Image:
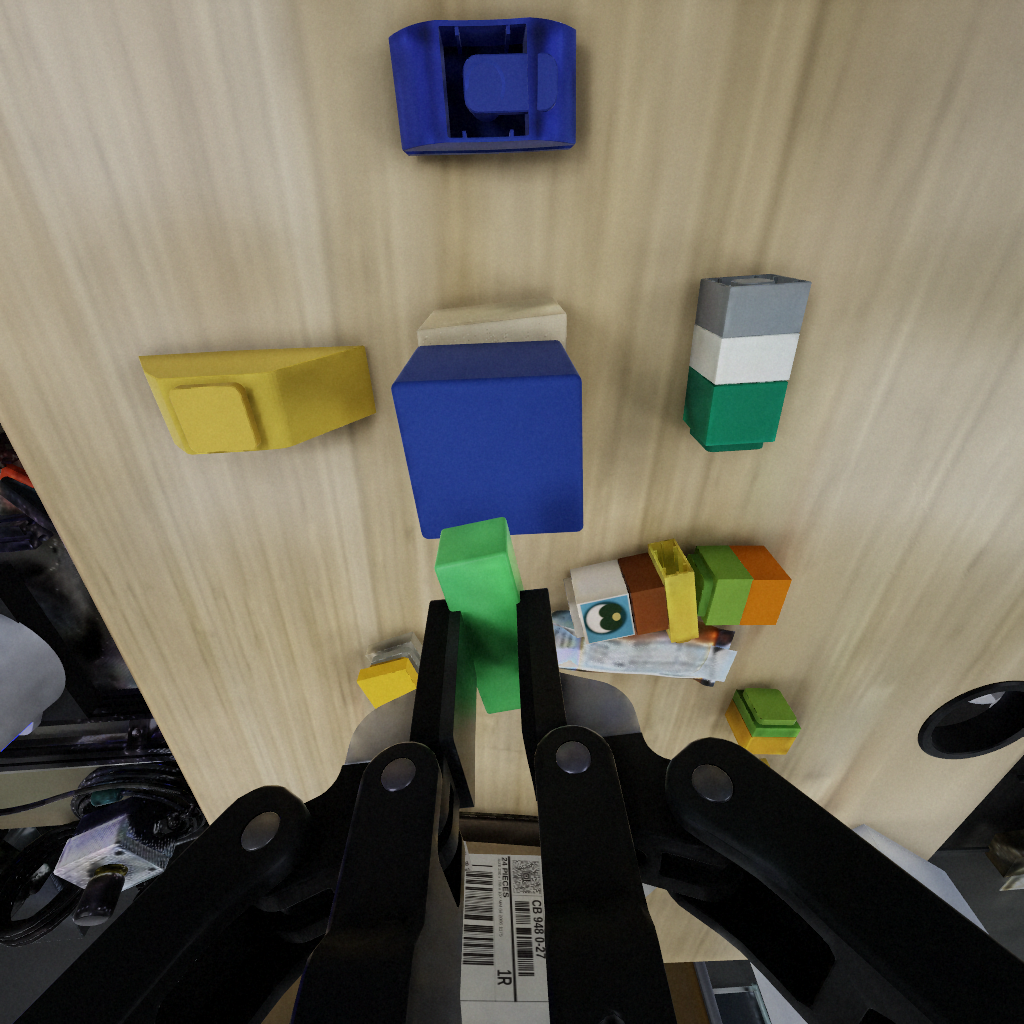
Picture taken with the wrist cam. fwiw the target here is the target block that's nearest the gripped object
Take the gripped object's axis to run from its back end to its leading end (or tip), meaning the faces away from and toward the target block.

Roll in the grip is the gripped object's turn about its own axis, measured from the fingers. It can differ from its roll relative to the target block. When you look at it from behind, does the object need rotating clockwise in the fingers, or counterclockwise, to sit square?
clockwise

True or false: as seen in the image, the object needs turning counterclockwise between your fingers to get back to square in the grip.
False

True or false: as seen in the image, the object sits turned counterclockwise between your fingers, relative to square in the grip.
True

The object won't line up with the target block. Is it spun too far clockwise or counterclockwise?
It's spun 7.1° too far counterclockwise.

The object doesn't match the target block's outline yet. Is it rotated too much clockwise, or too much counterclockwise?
It's rotated too much counterclockwise.

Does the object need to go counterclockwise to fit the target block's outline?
No

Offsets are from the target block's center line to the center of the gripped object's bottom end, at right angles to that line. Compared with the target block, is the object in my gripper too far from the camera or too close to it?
It's too far from the camera.

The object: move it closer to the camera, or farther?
Closer

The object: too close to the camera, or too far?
Too far

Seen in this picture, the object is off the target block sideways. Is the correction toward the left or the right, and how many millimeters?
Toward the right, 0.7 mm
